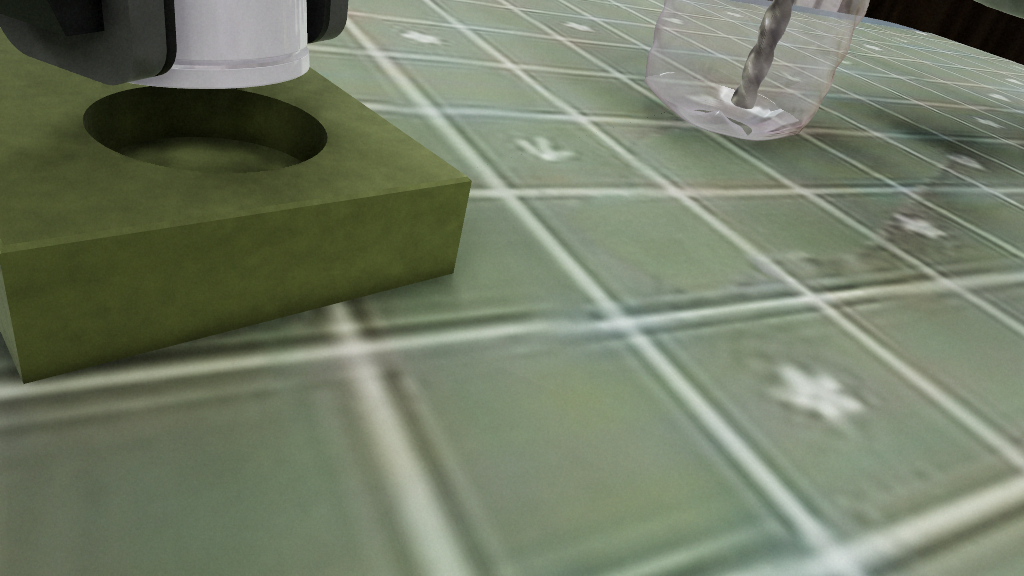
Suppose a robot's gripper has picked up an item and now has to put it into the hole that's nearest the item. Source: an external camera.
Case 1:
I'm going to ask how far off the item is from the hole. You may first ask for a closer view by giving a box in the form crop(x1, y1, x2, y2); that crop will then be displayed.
crop(0, 0, 500, 500)
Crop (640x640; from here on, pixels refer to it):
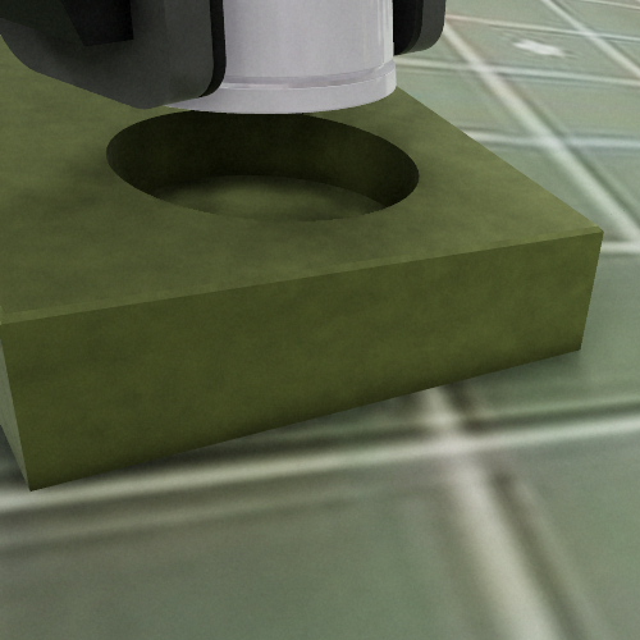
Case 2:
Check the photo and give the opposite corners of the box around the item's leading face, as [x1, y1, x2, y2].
[102, 52, 395, 114]
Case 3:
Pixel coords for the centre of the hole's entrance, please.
(272, 159)
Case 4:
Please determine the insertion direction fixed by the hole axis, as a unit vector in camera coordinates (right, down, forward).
[-0.21, 0.83, 0.52]
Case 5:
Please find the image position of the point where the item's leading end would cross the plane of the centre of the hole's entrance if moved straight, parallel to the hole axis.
(258, 159)
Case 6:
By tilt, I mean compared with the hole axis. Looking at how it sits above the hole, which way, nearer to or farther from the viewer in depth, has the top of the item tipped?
Away from the viewer
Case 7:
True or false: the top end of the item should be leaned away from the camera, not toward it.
False
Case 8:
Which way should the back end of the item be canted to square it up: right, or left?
It should be canted right.
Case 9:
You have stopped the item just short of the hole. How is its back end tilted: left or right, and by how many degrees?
Left, 4.9°
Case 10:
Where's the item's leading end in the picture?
(256, 80)
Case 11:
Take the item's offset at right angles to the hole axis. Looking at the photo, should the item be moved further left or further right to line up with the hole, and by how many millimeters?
Further right, 2 mm
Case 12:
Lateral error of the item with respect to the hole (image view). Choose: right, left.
Left
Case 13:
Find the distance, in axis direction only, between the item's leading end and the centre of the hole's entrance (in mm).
10 mm
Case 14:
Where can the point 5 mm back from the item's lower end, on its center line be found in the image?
(252, 35)
